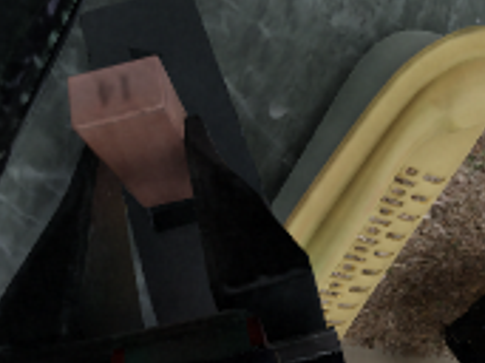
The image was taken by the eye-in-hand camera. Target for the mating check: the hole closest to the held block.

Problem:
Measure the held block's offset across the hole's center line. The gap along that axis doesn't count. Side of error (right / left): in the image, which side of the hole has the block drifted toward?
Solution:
Left
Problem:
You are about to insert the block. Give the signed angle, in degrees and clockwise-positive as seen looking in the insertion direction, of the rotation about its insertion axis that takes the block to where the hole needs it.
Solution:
-6°
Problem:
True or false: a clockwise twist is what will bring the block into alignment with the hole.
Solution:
False
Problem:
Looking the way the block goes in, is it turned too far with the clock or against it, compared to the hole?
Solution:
With it
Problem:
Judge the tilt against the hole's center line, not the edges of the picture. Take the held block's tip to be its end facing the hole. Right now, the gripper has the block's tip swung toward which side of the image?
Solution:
Right
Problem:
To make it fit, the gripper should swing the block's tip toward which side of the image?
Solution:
Left
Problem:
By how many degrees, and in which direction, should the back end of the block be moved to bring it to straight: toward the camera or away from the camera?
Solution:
4°, away from the camera
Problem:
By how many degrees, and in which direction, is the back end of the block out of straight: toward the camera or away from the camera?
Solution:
4°, toward the camera
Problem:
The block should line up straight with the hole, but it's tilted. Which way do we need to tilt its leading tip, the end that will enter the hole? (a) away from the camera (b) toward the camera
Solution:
b
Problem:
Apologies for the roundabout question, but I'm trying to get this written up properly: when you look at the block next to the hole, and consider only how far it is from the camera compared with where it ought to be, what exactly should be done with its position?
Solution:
Move it closer to the camera
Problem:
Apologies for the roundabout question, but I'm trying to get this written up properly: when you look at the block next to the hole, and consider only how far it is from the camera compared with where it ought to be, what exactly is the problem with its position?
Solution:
It's too far from the camera
